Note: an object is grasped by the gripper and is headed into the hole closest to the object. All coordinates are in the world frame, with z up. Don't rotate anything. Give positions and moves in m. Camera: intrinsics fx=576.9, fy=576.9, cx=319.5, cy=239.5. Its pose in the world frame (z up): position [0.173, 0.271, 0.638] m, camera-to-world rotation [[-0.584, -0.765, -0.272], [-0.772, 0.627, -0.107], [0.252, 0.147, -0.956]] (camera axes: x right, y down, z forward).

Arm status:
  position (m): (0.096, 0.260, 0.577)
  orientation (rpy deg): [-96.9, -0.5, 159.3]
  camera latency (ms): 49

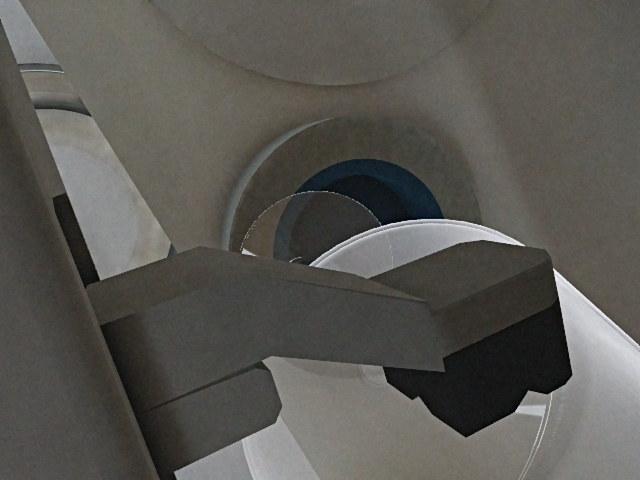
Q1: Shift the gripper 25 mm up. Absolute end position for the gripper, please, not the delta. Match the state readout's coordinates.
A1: (0.096, 0.260, 0.602)
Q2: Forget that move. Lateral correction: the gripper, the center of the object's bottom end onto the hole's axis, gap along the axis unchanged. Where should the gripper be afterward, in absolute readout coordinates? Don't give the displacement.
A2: (0.087, 0.237, 0.577)
